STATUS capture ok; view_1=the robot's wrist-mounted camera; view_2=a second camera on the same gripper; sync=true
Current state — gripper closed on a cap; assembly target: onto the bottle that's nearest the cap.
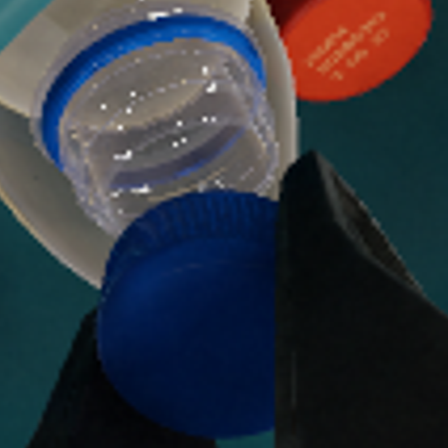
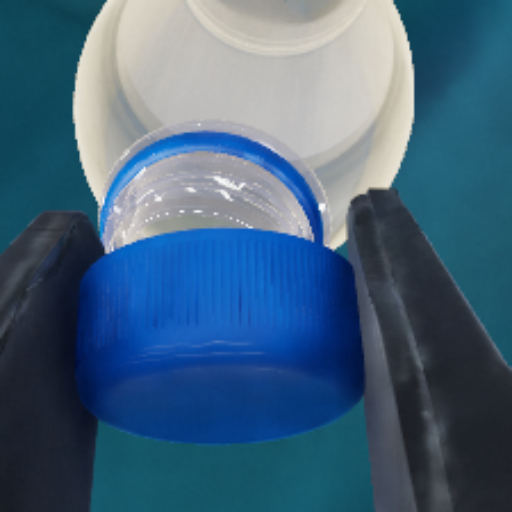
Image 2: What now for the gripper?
Tilt the cap's rear end 12° left and 28° toward the camera, pivoting on its leading end. Shift the cap 2.5 mm left and 8.1 mm away from the camera. Then push it straight on.
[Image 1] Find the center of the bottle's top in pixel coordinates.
[188, 184]
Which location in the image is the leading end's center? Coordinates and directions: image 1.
[223, 290]
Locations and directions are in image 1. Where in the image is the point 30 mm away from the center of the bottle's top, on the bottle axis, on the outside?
[273, 377]
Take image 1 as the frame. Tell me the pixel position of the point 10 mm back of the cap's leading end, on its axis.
[219, 338]
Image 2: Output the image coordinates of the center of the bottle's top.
[198, 292]
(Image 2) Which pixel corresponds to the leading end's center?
[219, 296]
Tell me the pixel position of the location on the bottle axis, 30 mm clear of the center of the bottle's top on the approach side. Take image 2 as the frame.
[157, 463]
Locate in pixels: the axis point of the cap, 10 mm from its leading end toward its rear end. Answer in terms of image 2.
[222, 382]
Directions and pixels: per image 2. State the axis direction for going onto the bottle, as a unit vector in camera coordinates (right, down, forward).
[0.11, -0.35, 0.93]
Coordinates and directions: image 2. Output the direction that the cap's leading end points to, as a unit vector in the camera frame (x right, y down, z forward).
[-0.02, -0.77, 0.64]
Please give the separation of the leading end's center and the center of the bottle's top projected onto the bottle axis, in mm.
11.4 mm
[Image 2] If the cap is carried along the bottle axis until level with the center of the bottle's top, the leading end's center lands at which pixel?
[230, 242]
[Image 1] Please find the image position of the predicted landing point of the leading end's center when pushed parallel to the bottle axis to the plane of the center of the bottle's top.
[193, 223]
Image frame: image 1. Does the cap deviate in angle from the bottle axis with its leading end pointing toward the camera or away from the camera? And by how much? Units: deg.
away, 26°
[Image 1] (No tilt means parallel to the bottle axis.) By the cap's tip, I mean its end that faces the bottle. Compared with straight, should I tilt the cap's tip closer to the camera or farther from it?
Closer to the camera.
